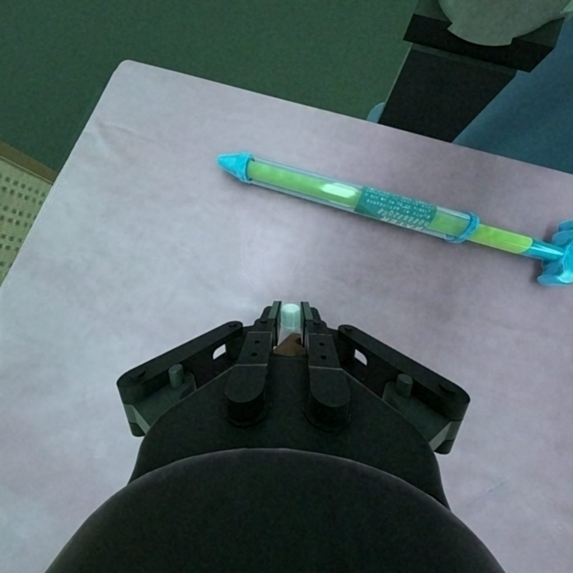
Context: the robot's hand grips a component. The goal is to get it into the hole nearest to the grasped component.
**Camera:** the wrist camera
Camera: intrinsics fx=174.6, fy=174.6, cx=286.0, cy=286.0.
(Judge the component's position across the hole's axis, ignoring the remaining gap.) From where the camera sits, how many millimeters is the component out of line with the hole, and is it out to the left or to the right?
12.2 mm, to the left
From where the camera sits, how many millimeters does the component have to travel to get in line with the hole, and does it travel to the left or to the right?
12.2 mm, to the right
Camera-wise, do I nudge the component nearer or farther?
farther
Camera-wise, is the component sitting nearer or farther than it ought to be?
nearer
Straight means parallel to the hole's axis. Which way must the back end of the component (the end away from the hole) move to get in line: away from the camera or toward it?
Away from the camera
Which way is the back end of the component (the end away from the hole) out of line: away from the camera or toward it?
Toward it
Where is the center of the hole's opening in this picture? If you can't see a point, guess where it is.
(305, 340)
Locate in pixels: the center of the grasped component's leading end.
(290, 325)
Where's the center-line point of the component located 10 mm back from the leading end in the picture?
(290, 314)
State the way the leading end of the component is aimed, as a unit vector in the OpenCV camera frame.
[0.03, 0.93, 0.36]
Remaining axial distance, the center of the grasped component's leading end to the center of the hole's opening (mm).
15.8 mm
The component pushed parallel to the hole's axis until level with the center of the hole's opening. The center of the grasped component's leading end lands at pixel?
(291, 342)
